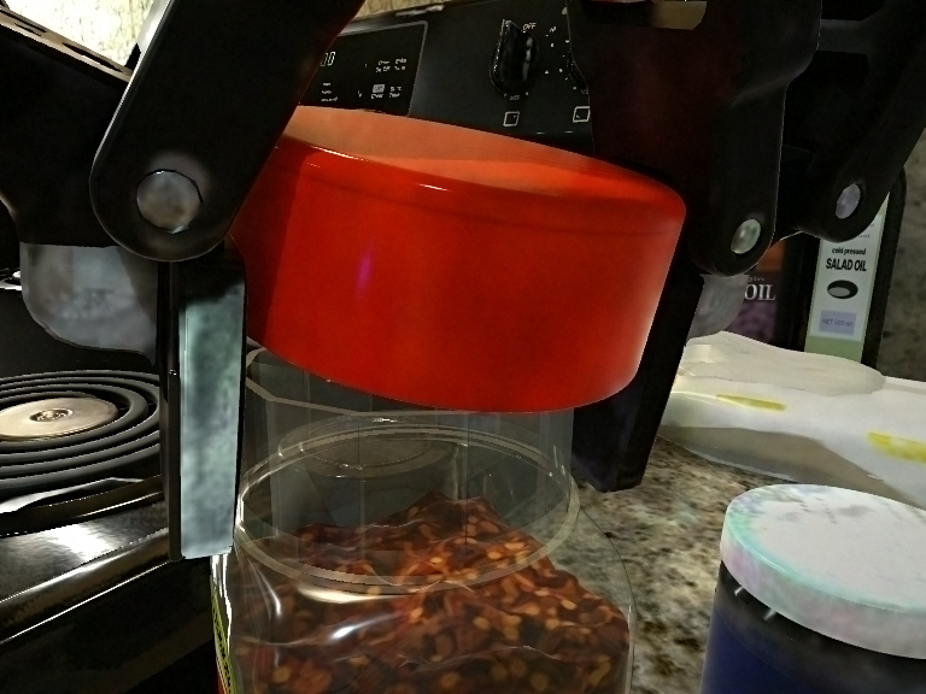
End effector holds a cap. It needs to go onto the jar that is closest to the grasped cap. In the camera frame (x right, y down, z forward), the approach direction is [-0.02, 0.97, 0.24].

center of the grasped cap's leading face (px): (438, 309)
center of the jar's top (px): (407, 360)
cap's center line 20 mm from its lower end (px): (465, 165)
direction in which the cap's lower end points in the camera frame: [-0.18, 0.90, 0.39]
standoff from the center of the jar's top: 9.0 mm
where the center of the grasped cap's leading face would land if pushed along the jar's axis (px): (438, 372)

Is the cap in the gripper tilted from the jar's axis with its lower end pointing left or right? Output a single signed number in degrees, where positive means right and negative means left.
-9

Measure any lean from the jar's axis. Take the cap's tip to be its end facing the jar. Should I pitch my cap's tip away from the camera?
No.

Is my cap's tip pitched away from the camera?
Yes.

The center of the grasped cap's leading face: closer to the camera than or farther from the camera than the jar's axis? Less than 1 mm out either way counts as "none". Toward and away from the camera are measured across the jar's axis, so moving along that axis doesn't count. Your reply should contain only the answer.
closer

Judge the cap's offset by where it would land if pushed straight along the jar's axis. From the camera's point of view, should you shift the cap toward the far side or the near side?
The far side
